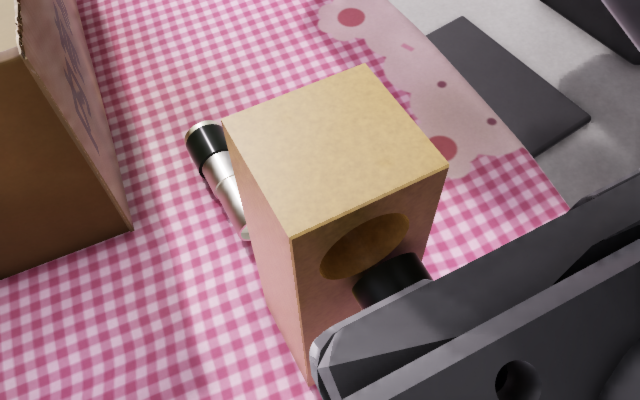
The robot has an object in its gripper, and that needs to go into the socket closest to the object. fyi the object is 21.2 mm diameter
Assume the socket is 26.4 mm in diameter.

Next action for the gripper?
Tilt the object's rear end 2 deg to the right and 5 deg nearer to the camera, pivoting on its leading end. Shift the object 18.5 mm nearer to the camera. Then push it straight in.
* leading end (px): [384, 274]
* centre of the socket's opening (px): [365, 247]
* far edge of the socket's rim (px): [375, 263]
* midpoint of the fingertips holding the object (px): [437, 366]
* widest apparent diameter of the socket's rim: 104 px
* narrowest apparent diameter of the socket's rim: 41 px
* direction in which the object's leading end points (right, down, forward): [-0.46, -0.78, 0.43]
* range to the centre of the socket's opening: 14.2 cm
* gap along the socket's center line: 2.0 mm
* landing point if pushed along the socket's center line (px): [381, 268]
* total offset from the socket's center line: 18.5 mm
